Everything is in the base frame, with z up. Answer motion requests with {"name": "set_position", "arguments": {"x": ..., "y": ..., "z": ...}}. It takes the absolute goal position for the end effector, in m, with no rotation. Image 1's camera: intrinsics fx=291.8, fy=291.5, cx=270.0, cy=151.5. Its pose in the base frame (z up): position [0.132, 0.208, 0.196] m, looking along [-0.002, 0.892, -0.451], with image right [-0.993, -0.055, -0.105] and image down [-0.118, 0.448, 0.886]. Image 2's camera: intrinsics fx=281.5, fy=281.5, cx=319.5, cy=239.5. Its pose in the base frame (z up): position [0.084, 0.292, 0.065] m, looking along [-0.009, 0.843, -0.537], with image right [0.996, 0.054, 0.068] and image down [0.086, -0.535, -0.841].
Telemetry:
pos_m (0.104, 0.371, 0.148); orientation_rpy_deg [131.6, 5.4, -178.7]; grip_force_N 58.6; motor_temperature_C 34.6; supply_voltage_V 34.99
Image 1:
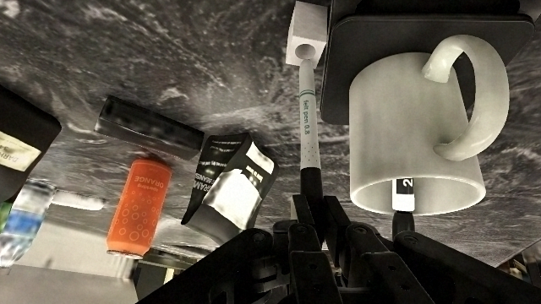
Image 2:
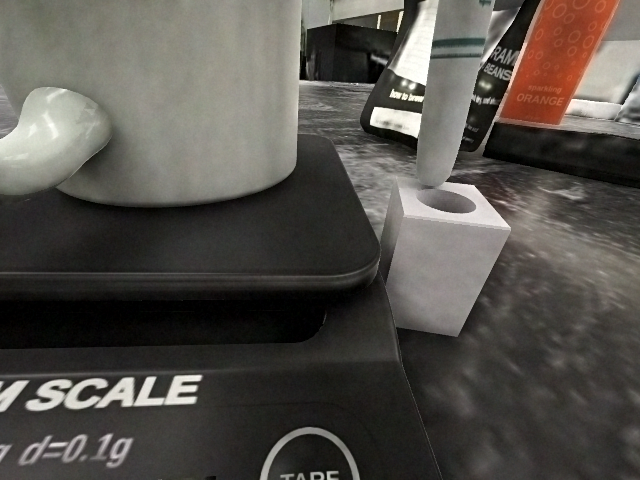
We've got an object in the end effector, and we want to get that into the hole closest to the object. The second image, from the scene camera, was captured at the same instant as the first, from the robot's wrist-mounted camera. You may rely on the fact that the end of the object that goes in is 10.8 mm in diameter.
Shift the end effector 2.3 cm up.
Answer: {"name": "set_position", "arguments": {"x": 0.104, "y": 0.371, "z": 0.171}}

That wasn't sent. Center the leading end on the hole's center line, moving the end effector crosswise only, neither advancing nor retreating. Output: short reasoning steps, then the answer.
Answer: Now at (0.104, 0.371, 0.148)
Move by (0.002, -0.008, 0.000)
x: 0.104 + 0.002 = 0.106
y: 0.371 - 0.008 = 0.363
z: 0.148 + 0.000 = 0.148
Answer: {"name": "set_position", "arguments": {"x": 0.106, "y": 0.363, "z": 0.148}}
